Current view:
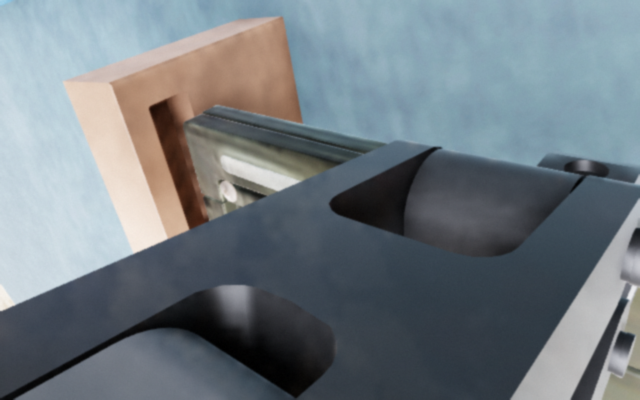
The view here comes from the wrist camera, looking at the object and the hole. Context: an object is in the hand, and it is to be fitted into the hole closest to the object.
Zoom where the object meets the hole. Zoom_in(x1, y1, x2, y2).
zoom_in(90, 40, 380, 330)
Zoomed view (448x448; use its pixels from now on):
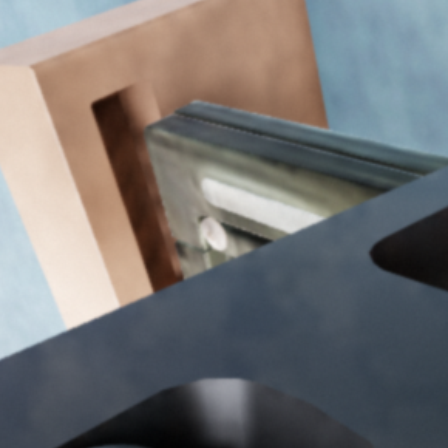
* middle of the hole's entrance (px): (158, 209)
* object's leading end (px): (198, 224)
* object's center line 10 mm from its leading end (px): (226, 234)
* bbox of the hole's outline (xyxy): [89, 76, 213, 331]
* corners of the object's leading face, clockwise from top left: (138, 124), (196, 98), (245, 303), (199, 336)
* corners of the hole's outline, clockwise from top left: (89, 103), (149, 76), (213, 294), (166, 331)
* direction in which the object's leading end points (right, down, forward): [-0.76, -0.26, 0.60]
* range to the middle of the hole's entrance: 18.0 cm
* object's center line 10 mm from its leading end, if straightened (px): (230, 229)
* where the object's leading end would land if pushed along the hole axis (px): (181, 221)

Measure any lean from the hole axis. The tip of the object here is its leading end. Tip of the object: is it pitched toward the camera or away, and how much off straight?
Away, 4.2°

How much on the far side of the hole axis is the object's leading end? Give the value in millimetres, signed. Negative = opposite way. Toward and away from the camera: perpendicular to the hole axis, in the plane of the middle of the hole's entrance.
7.8

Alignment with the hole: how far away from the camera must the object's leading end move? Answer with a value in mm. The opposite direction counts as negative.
-7.8

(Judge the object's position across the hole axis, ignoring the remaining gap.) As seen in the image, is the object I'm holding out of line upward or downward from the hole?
downward

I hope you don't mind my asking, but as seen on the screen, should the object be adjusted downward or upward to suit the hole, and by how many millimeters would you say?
Upward, 1.6 mm
